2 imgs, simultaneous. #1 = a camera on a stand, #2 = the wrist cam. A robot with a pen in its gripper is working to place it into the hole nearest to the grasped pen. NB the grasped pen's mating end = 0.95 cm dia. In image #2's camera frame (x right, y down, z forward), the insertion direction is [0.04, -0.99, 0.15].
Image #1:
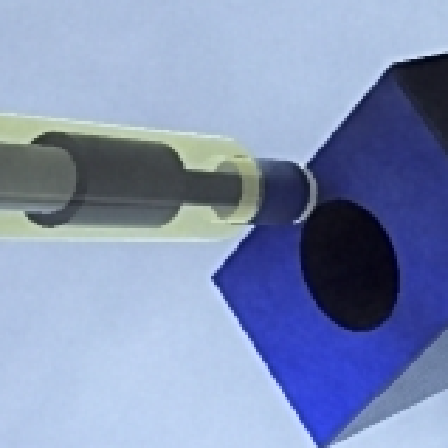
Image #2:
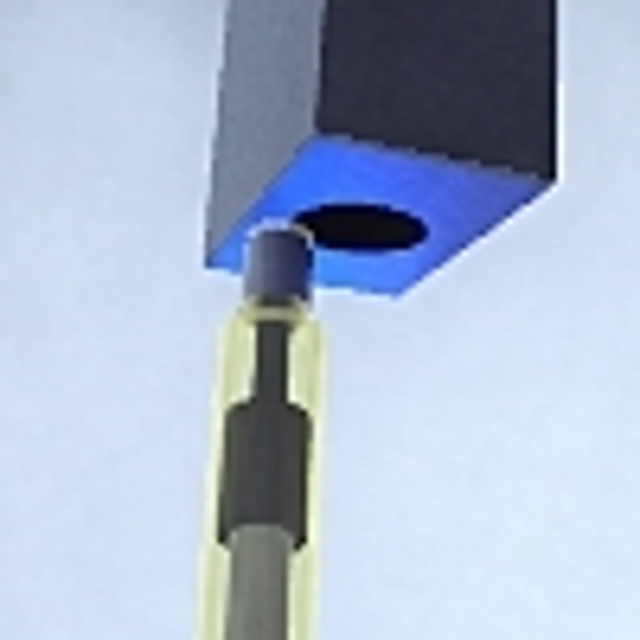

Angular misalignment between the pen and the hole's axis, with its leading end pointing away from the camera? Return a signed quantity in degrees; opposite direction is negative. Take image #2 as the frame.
+18

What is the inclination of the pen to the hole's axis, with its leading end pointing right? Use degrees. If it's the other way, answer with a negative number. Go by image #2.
-1

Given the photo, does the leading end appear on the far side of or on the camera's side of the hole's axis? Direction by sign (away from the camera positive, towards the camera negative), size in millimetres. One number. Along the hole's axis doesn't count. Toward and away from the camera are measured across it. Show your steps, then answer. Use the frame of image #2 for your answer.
Image #2: leading end at x=280, y=238, hole at x=358, y=229
Image #1: leading end at x=291, y=193, hole at x=348, y=265
Let g be the gap along the axis, d the offset away from image #2's camera, and s the offset to the right in image #2
s ≈ -7.3 mm
In image #2 it looks 1.2 mm out along the axis: 0.94 g + 0.35 d + 0.01 s = 1.2
In image #1 it looks -8.6 mm across the axis (down is positive): 0.61 d + 0.79 s = -8.6
Solving: g = 3.1 mm, d = -4.6 mm
Answer: -4.6
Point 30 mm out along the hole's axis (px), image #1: x=89, y=358
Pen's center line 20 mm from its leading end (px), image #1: x=149, y=185
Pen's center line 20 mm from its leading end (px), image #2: x=267, y=422
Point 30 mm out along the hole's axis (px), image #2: x=342, y=536
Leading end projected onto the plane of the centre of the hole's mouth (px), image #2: x=282, y=208
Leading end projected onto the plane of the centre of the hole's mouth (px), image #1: x=314, y=186
